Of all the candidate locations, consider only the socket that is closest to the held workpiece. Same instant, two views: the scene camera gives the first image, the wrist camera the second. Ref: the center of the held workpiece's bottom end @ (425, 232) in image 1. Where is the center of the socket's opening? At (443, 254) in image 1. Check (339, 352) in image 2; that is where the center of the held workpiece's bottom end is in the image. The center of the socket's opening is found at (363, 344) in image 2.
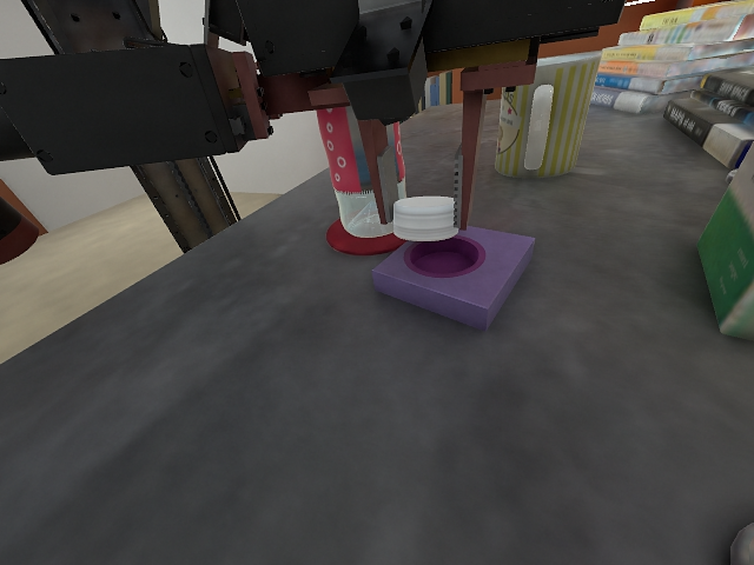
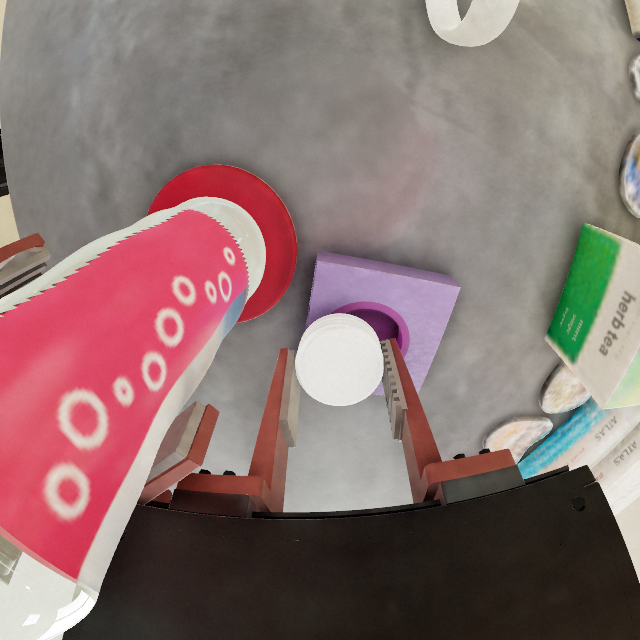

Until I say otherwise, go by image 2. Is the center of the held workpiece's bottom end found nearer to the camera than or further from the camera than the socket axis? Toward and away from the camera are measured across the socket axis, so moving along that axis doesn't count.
nearer

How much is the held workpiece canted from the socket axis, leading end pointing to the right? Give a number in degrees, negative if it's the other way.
0

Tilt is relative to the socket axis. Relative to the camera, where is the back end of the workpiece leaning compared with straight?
Toward the camera

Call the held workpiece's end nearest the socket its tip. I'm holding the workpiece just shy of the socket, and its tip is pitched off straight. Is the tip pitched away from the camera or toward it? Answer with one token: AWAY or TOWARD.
AWAY

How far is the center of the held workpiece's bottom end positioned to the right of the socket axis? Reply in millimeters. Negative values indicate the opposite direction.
-12

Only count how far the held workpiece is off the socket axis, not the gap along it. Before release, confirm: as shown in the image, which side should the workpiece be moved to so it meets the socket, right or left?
Right
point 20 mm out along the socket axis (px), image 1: (443, 225)
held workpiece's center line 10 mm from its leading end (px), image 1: (425, 216)
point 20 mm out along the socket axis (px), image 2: (366, 367)
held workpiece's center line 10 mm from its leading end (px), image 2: (339, 360)
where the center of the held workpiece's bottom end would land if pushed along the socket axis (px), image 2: (339, 338)
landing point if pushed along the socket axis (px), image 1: (426, 248)
